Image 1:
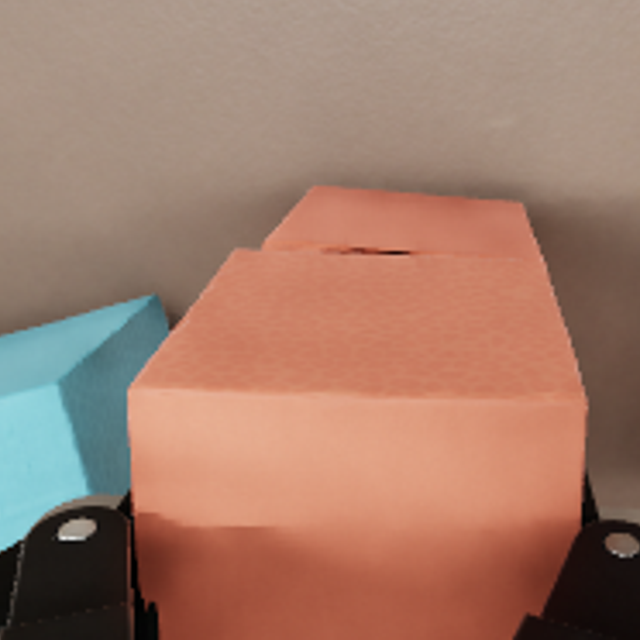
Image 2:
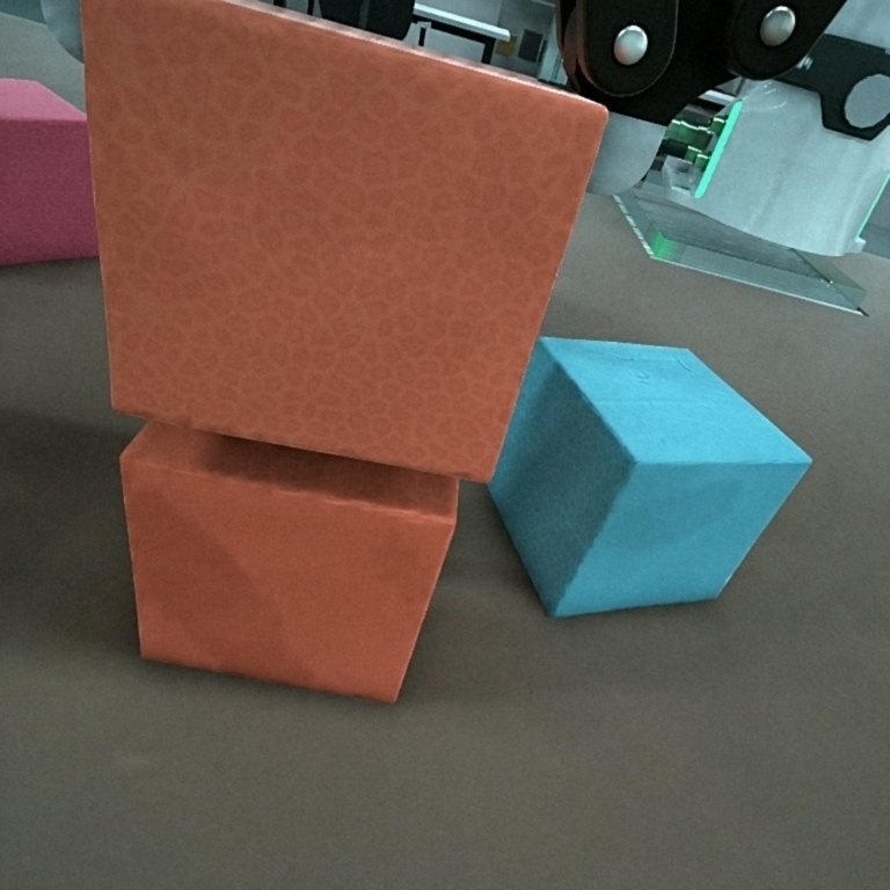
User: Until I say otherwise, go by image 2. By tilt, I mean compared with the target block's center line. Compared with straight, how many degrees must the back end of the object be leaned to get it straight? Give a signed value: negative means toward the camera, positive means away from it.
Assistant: -3°

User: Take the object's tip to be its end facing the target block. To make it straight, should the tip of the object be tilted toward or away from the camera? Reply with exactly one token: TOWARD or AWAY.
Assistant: AWAY

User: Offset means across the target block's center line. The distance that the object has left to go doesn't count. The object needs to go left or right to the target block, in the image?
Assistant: Right

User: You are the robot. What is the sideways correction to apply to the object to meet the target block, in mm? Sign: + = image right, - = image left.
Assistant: +1 mm

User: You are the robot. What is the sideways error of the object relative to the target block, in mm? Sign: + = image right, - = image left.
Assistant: -1 mm

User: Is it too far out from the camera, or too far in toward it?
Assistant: Too far in toward the camera, 5 mm.

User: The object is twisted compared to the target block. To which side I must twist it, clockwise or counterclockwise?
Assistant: Clockwise

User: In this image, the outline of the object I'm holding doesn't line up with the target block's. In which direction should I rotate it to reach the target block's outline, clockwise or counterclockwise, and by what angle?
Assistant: Clockwise, 5°.
